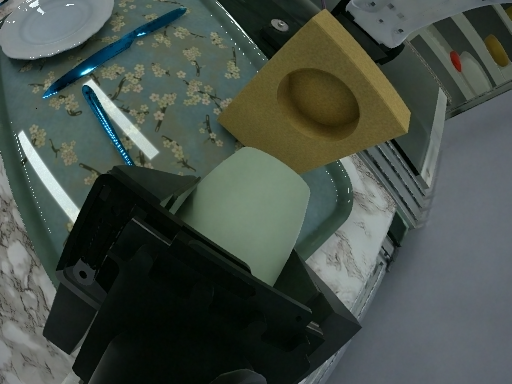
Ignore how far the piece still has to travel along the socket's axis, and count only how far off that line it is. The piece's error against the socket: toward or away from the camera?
Away
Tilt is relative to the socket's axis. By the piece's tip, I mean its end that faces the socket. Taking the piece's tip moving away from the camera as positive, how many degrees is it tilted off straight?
-19°
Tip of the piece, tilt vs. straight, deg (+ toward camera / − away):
19°
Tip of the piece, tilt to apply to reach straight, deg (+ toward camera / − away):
-19°
